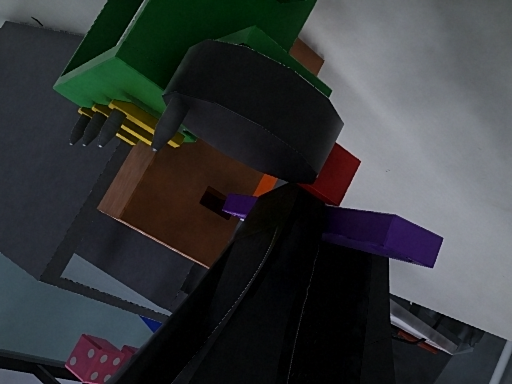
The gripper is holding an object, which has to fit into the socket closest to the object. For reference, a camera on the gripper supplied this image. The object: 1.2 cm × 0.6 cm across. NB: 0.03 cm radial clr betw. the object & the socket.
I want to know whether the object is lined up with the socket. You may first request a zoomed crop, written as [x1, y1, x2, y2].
[190, 150, 290, 250]
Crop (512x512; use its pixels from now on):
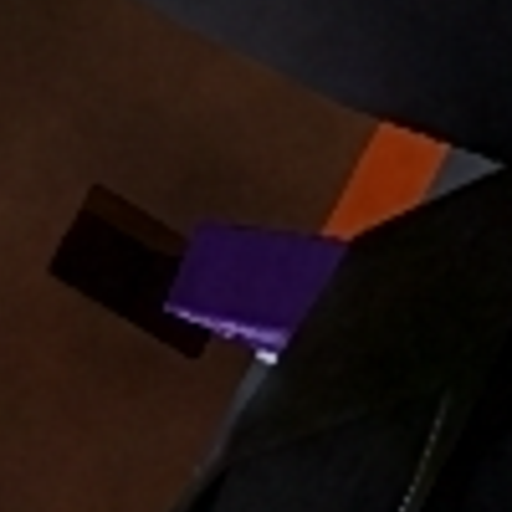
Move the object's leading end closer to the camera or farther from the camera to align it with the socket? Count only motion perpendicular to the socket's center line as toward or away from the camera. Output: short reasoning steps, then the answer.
Leading end at [262, 299], socket at [146, 272]
Gap along the axis ≈ 8.8 mm
Pushed straight in, it lands at [200, 283]
Its miss has a component of 54.9 px farther from the camera
Scale that way ≈ 13.69 px/mm
Offset = 54.9 / 13.69 = 4.0 mm
So: closer
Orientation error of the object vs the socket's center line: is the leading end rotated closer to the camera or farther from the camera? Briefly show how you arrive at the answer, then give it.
If it were straight, the object would be seen about 29° from end-on
It's seen about 22° from end-on
Its rear end leans 29 - 22 = 7° closer to the camera, so its leading end points farther from the camera
So: farther
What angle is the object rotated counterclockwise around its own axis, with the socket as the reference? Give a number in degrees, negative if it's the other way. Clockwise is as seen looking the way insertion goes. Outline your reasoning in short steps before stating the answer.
Across its leading end, its midline runs from [244, 343] to [280, 255]
Matched to the socket, that would run from [239, 340] to [285, 257]
So it's rolled about 7° counterclockwise
So: +7
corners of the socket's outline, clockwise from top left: [95, 180], [244, 274], [196, 362], [45, 270]
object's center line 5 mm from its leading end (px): [292, 304]
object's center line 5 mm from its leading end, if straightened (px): [300, 308]
